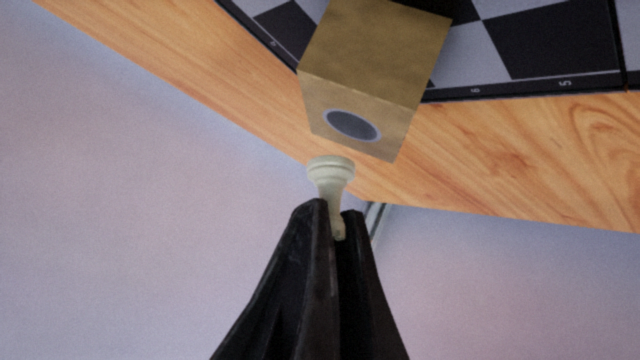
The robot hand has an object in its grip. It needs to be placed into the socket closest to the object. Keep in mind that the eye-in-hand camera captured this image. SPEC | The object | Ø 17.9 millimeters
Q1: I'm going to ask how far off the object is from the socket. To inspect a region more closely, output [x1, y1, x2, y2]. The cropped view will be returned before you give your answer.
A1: [250, 50, 430, 230]
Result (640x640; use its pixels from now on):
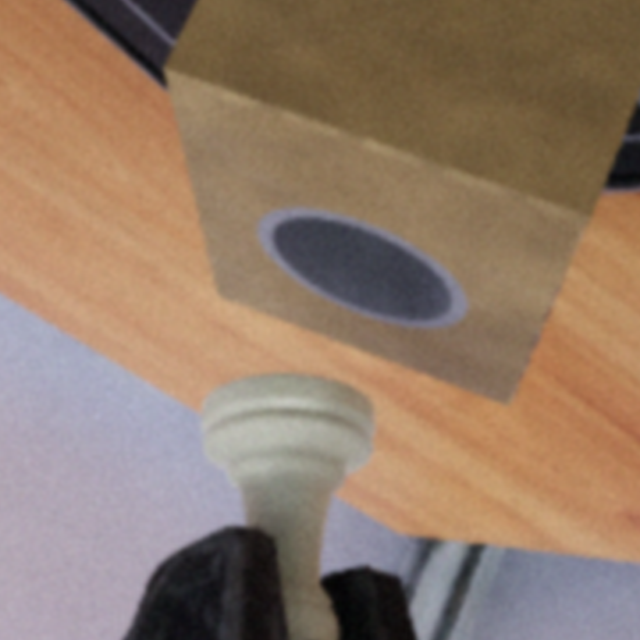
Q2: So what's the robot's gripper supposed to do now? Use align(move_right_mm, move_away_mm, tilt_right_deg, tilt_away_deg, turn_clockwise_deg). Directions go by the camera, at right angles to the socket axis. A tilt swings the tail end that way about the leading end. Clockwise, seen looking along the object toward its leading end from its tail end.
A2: align(1.2, 5.6, -20, 9, 0)
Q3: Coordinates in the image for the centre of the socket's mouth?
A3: [360, 271]
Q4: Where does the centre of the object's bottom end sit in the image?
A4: [288, 407]
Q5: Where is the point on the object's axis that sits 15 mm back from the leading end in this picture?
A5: [284, 546]
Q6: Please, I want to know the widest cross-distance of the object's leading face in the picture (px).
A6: 173 px
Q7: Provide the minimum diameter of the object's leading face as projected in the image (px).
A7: 66 px
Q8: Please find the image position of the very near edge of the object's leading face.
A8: [298, 372]
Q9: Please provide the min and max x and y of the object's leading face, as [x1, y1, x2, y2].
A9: [203, 371, 375, 438]
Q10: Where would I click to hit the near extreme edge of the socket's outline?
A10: [377, 234]
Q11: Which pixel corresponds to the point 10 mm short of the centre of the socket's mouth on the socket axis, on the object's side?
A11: [326, 350]
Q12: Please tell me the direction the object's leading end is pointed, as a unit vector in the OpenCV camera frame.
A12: [0.04, -0.94, 0.34]
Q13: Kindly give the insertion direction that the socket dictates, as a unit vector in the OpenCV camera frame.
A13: [0.40, -0.89, 0.21]
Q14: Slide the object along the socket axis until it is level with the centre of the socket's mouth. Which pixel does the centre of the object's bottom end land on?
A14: [358, 248]
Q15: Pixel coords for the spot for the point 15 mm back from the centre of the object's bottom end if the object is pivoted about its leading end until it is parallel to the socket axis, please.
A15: [231, 538]
